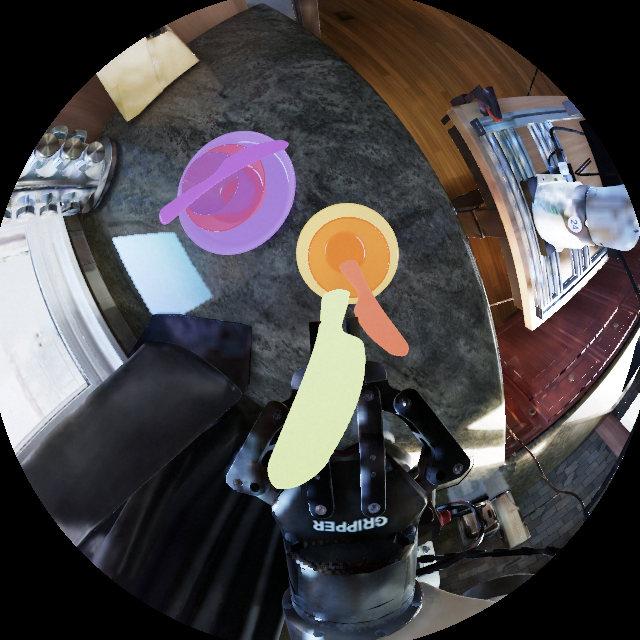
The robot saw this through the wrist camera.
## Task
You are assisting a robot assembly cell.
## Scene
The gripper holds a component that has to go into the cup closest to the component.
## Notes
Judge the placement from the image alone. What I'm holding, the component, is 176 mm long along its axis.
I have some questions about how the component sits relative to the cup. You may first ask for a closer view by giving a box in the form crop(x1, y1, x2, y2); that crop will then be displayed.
crop(200, 170, 440, 410)
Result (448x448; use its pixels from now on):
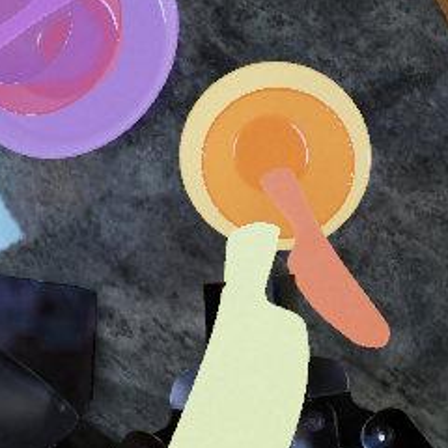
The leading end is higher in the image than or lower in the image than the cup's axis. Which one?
lower
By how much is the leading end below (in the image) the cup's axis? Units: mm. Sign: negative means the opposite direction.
28.4
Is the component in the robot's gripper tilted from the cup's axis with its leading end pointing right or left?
right
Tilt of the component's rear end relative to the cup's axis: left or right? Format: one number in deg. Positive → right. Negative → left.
-4
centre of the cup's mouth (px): (279, 164)
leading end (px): (256, 226)
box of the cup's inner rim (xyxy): [204, 91, 351, 236]
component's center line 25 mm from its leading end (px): (253, 239)
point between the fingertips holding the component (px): (252, 289)
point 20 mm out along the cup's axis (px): (282, 168)
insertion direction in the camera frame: [0.05, -0.35, 0.94]
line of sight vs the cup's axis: 6°
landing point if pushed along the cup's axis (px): (255, 220)
